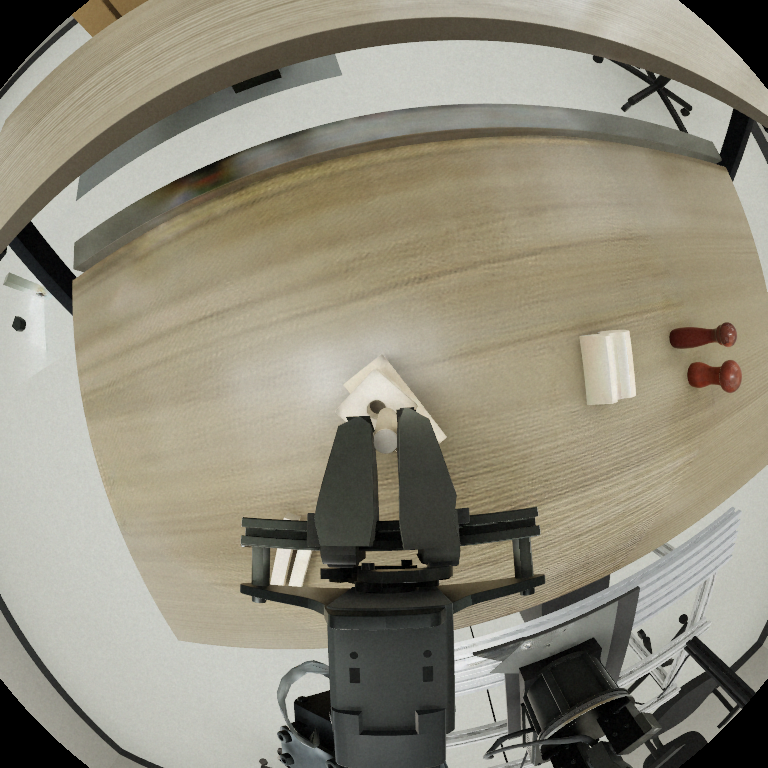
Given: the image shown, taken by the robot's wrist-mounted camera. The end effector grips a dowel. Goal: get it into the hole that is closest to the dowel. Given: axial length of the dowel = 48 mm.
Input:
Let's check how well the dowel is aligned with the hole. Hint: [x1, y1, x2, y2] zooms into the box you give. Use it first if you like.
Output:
[330, 350, 430, 450]
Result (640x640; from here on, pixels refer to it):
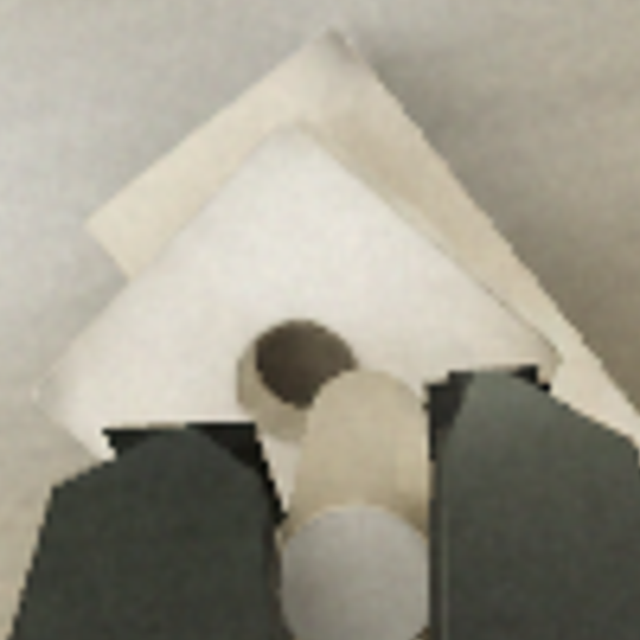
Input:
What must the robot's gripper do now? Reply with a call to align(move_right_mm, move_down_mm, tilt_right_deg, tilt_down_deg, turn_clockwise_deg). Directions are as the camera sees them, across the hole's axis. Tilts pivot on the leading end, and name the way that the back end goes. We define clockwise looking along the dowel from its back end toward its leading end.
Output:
align(-5.3, -3.4, 0, -2, 0)
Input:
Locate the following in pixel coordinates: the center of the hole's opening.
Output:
x=298, y=382
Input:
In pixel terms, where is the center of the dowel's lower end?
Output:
x=367, y=426
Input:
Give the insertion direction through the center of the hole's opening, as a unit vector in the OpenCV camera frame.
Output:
[0.02, -0.05, 1.00]
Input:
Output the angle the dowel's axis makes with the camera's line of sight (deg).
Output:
11
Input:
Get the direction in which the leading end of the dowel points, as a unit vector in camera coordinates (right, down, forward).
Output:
[0.02, -0.09, 1.00]
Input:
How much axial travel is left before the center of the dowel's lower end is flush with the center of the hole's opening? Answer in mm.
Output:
Unclear from nearly end-on: probably 0 to 11 mm. A side view would settle it.
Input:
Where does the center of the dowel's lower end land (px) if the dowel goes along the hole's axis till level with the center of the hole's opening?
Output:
x=367, y=426
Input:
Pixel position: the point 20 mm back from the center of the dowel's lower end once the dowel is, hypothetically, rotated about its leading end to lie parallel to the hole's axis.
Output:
x=364, y=470
